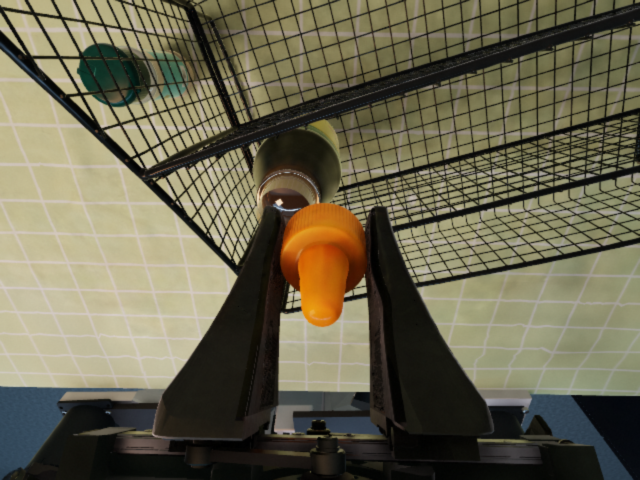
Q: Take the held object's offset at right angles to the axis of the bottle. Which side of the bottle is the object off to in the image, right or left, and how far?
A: Right, 18.1 mm

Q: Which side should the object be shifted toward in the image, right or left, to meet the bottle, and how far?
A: Left, 18.1 mm
